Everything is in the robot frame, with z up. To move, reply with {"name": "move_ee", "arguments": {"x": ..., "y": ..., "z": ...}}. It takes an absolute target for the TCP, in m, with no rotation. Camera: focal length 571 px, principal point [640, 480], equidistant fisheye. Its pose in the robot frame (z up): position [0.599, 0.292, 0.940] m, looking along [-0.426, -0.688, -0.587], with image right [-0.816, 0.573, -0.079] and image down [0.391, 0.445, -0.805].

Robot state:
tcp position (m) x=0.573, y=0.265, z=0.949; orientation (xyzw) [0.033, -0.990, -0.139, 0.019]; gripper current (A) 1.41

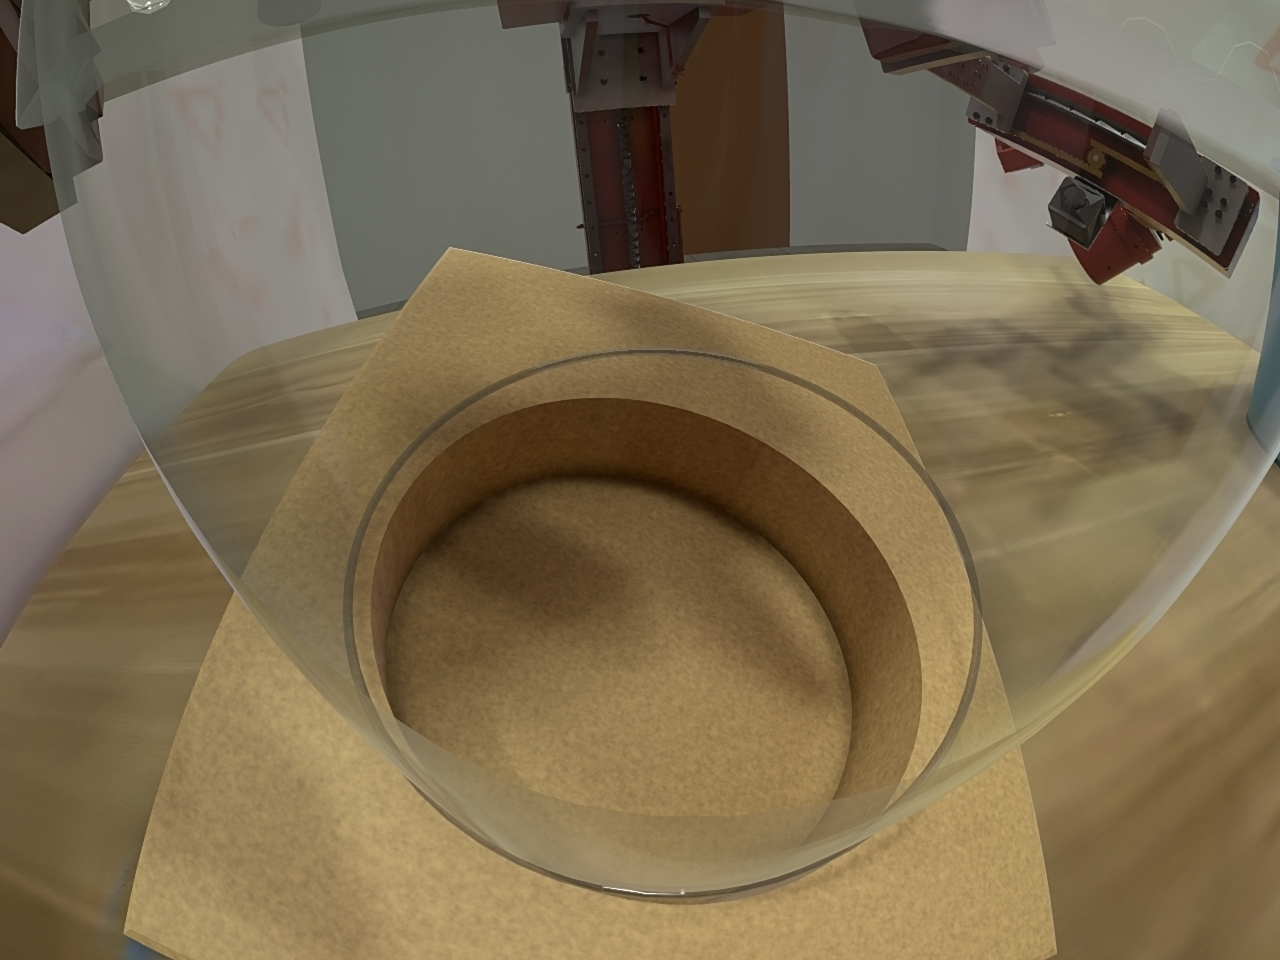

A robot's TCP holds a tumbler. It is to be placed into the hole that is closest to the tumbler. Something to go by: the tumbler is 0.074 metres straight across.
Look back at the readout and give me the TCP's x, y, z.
x=0.573, y=0.265, z=0.949
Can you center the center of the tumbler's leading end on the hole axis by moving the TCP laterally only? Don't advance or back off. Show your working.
Now at x=0.573, y=0.265, z=0.949
Move by x=-0.004, y=0.002, z=-0.002
x: 0.573 - 0.004 = 0.569
y: 0.265 + 0.002 = 0.267
z: 0.949 - 0.002 = 0.947
Answer: {"name": "move_ee", "arguments": {"x": 0.569, "y": 0.267, "z": 0.947}}
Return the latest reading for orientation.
[0.033, -0.990, -0.139, 0.019]
